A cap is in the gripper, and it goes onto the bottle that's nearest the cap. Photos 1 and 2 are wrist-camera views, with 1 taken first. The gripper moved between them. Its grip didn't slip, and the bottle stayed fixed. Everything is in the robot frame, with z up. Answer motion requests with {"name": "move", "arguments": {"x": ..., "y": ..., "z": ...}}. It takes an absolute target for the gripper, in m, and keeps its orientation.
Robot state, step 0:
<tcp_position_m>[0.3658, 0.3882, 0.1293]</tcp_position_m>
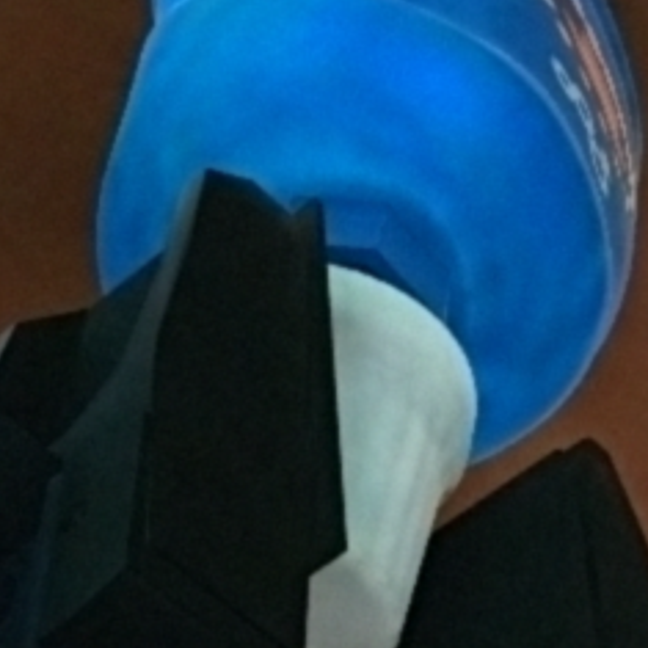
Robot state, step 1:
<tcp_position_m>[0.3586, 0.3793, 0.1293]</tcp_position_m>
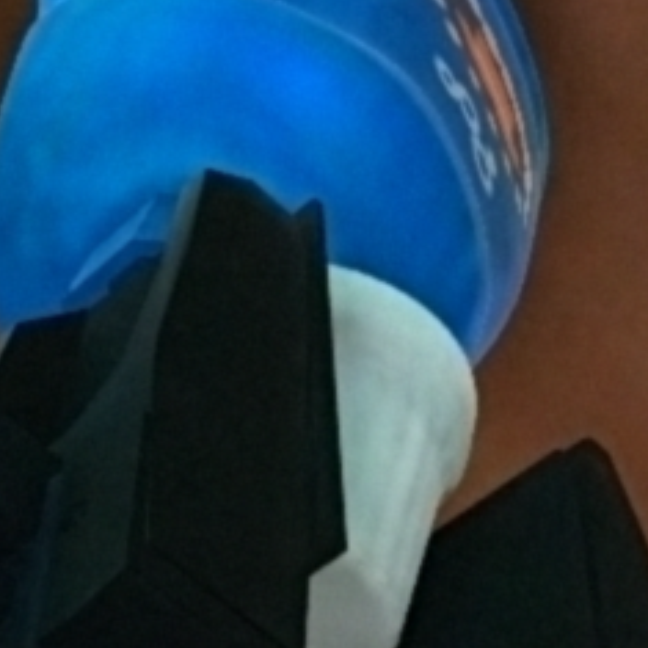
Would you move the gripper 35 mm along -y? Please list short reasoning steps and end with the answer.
Now at [0.3586, 0.3793, 0.1293]
Move by [0.0000, -0.0350, 0.0000]
x: 0.3586 + 0.0000 = 0.3586
y: 0.3793 - 0.0350 = 0.3443
z: 0.1293 + 0.0000 = 0.1293
=> {"name": "move", "arguments": {"x": 0.3586, "y": 0.3443, "z": 0.1293}}
